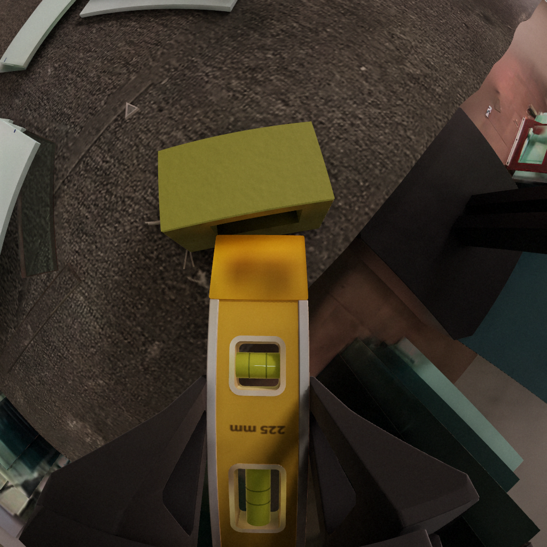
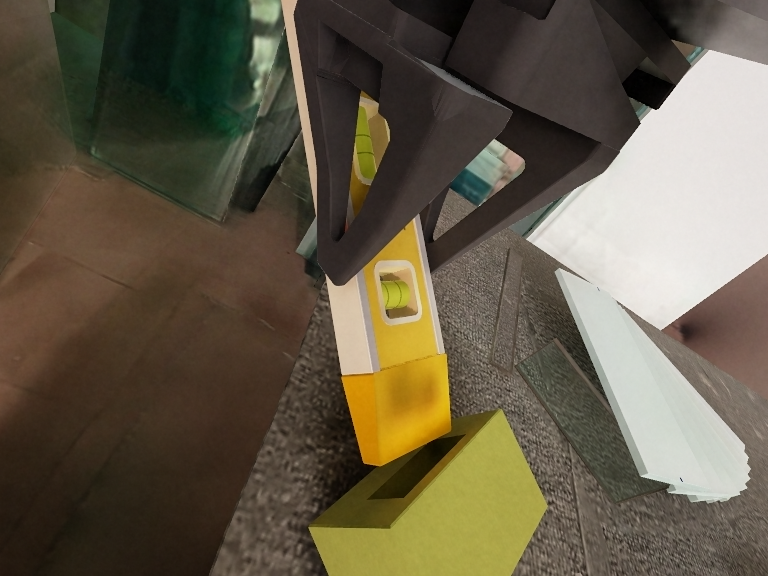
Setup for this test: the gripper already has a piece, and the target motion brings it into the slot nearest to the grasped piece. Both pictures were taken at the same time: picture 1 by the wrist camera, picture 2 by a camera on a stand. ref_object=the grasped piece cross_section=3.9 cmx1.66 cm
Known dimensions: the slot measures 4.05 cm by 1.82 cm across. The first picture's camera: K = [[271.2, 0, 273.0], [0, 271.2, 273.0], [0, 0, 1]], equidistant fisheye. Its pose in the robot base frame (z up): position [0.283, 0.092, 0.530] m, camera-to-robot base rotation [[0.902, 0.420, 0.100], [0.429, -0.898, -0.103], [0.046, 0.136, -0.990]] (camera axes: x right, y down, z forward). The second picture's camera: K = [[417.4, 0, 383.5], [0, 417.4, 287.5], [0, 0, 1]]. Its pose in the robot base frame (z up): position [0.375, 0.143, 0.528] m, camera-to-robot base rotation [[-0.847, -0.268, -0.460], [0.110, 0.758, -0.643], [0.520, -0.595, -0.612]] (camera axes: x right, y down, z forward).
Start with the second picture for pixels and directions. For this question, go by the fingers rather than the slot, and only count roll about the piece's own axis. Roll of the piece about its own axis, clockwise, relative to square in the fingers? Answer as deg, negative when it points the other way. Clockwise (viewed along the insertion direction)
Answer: -2
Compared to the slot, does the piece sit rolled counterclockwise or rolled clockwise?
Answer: Clockwise
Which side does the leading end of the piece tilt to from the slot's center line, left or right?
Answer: Left
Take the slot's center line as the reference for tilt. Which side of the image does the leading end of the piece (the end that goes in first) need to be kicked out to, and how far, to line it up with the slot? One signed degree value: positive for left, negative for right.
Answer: -15°
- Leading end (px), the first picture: [260, 238]
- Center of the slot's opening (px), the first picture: [257, 223]
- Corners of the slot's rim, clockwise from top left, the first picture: [209, 226], [302, 209], [298, 222], [218, 237]
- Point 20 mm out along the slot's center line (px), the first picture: [265, 266]
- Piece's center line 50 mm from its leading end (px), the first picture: [258, 352]
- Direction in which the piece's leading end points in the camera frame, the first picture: [0.00, -0.95, 0.31]
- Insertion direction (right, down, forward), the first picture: [-0.18, -0.97, 0.13]
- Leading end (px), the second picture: [410, 446]
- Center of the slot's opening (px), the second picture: [419, 464]
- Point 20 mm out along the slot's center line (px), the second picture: [395, 413]
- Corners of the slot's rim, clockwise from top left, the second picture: [366, 499], [431, 440], [466, 434], [403, 497]
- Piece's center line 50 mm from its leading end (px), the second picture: [386, 309]
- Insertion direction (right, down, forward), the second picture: [0.42, 0.90, -0.08]
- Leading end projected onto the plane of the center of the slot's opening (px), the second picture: [419, 465]
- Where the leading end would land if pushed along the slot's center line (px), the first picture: [257, 223]
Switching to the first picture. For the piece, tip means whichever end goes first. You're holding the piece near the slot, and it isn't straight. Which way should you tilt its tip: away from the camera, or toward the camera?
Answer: toward
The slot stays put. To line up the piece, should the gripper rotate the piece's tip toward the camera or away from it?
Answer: Rotate the tip 11° toward the camera.
